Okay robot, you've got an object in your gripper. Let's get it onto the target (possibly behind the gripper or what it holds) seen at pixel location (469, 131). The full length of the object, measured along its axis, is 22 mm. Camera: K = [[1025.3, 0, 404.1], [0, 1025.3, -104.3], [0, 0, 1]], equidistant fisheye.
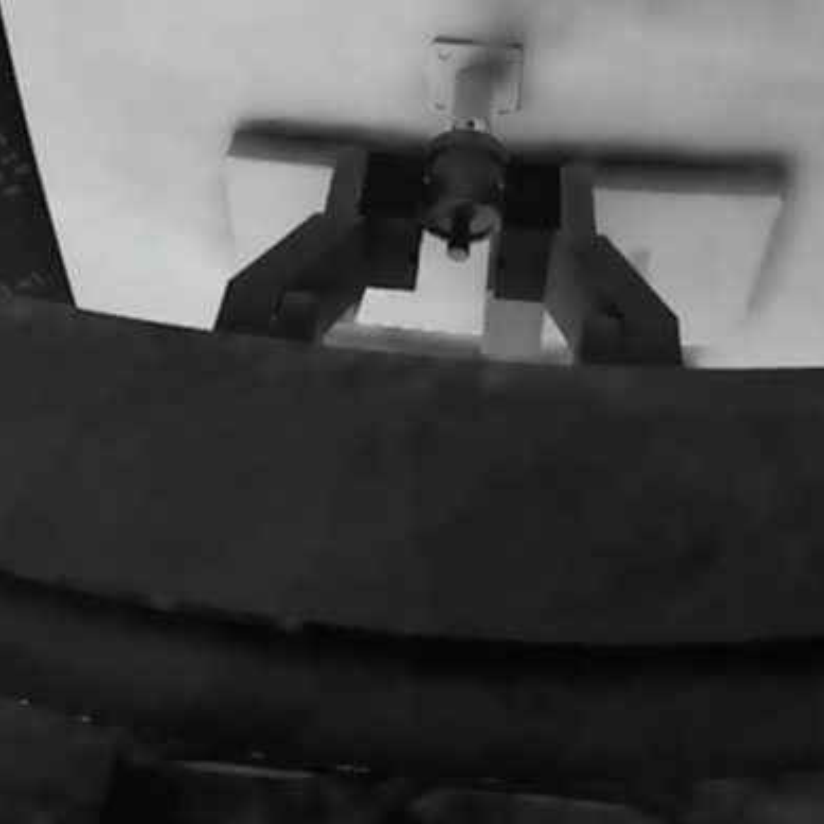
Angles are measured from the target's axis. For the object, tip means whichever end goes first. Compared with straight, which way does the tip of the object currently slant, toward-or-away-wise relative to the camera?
Toward the camera
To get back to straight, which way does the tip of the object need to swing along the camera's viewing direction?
Away from the camera
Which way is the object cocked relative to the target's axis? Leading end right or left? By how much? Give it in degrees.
1° left
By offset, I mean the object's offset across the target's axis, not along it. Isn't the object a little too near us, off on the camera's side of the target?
Yes
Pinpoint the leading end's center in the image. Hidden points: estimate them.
(466,155)
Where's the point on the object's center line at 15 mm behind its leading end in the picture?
(460,222)
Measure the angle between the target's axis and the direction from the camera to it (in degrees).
40
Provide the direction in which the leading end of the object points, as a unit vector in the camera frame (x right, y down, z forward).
[0.11, -0.55, 0.83]
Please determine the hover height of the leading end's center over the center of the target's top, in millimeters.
10
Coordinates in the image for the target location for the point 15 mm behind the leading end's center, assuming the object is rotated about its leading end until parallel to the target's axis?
(459,215)
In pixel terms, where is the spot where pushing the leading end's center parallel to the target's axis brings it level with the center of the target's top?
(470,121)
